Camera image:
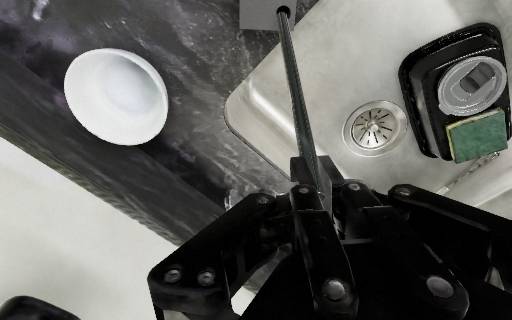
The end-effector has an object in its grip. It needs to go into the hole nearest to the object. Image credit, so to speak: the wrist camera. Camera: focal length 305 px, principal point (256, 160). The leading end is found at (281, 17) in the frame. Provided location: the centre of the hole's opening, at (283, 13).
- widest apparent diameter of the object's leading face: 11 px
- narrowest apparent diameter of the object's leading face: 10 px
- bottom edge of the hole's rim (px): (283, 21)
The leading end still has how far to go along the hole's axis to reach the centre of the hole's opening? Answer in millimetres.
Can't tell exactly from nearly end-on: probably 0 to 11 mm. A side view would help.
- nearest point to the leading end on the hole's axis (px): (283, 14)
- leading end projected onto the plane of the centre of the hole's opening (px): (281, 16)
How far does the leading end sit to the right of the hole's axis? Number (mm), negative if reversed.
-2
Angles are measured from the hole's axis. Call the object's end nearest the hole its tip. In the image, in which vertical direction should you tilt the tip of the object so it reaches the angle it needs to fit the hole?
Down
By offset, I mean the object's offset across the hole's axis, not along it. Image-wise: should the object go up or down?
Up
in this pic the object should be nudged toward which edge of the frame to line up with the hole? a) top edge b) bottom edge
a
